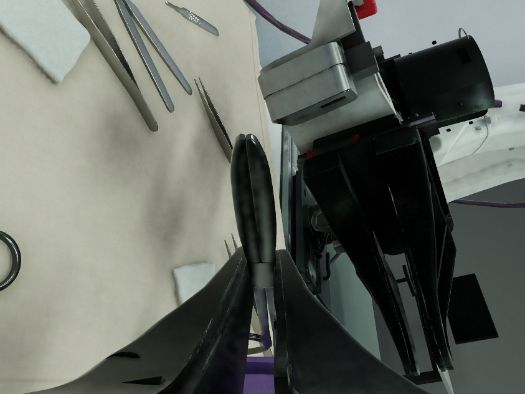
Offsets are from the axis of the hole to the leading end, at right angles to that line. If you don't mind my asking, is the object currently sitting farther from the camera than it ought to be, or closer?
closer
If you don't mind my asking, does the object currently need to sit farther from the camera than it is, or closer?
farther
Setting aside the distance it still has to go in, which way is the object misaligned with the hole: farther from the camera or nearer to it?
Nearer
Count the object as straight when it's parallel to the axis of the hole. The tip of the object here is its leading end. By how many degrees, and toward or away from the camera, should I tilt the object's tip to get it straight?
12 degrees, toward the camera.
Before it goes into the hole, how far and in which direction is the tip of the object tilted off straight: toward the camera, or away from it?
12° away from the camera
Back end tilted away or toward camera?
toward
